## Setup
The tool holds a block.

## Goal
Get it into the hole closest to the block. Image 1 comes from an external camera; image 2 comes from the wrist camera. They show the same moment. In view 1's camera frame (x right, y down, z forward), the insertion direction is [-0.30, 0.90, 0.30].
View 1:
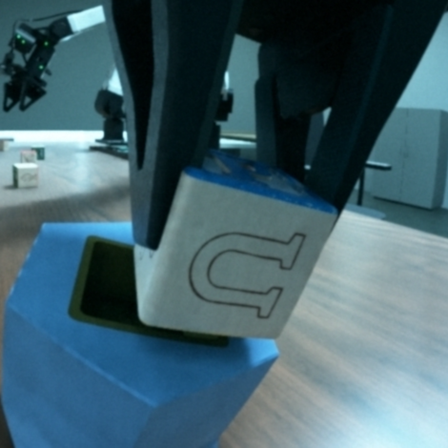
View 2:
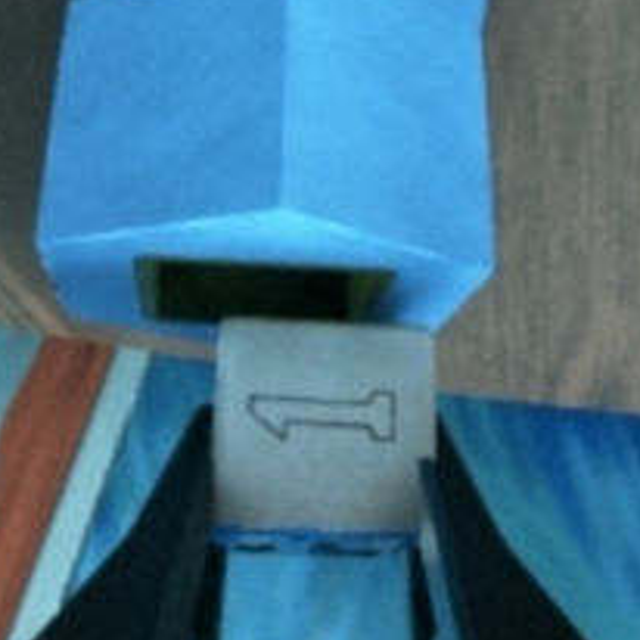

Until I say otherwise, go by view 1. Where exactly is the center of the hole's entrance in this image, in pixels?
(149, 286)
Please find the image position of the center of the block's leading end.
(199, 293)
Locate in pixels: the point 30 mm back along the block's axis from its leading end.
(245, 171)
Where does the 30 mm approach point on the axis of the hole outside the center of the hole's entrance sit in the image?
(188, 175)
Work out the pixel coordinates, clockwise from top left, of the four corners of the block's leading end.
(132, 250), (240, 271), (280, 342), (138, 326)
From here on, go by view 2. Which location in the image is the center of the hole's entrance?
(258, 298)
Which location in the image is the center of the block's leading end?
(318, 350)
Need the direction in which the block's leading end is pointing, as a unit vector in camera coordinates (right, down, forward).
[0.04, -0.90, 0.43]
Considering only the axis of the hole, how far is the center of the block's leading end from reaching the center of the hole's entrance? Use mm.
6 mm
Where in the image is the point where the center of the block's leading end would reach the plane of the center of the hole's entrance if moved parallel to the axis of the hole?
(319, 314)
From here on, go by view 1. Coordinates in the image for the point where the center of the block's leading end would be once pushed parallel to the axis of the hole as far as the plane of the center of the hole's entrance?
(191, 312)
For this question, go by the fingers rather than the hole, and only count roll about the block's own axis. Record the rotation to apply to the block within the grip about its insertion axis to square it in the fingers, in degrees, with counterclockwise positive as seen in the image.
+5.0°
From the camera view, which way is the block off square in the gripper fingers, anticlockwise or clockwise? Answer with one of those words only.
clockwise
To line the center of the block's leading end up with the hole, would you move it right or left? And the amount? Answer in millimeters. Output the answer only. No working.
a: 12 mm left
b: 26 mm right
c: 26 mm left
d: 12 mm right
a
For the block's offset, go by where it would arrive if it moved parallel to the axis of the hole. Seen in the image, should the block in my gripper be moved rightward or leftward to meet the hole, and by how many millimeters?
Leftward, 12 mm
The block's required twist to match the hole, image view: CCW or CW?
CW
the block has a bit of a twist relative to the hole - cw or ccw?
ccw
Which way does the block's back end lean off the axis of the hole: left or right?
Left
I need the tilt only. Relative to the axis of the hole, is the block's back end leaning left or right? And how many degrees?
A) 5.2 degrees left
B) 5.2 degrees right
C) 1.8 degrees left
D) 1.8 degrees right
C
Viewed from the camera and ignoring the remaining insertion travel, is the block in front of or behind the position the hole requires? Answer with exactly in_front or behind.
in_front
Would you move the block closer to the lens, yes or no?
No
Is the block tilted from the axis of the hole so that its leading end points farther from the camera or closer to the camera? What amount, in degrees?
Closer, 3.8 degrees
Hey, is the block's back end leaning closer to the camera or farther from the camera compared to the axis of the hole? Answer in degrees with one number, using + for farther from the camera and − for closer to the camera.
3.8
